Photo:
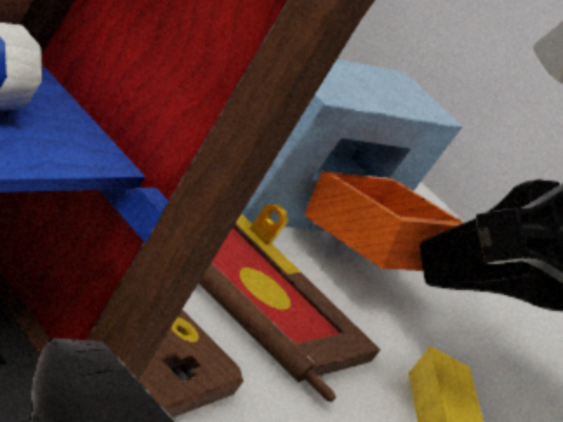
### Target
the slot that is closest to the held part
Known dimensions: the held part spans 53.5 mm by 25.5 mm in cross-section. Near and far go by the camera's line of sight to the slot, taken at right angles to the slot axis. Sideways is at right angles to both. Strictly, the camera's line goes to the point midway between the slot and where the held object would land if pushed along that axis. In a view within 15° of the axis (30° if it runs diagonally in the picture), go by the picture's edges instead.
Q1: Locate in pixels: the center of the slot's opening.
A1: (361, 163)
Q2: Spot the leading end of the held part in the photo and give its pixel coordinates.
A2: (346, 195)
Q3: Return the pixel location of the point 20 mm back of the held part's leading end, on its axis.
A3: (377, 215)
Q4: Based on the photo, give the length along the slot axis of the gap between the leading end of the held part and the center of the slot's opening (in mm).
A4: 4
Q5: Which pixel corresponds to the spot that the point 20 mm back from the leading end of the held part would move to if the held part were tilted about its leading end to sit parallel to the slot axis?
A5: (372, 223)
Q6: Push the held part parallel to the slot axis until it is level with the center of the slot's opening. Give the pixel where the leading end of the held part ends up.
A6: (341, 189)
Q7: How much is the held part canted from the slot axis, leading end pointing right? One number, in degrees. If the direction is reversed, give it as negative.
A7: -13
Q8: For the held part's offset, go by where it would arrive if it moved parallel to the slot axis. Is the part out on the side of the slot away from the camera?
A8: Yes
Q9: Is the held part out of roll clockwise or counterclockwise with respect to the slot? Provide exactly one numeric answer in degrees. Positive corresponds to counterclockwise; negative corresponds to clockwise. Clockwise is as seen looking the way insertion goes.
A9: 1
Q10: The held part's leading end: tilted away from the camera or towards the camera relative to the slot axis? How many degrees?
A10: 6° away
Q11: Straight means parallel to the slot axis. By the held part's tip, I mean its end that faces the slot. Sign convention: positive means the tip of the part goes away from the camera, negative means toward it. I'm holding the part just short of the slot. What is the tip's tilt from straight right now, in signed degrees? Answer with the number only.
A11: 6
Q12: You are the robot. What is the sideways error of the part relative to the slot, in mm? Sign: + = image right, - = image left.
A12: -16 mm
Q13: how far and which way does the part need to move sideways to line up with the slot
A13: 16 mm right
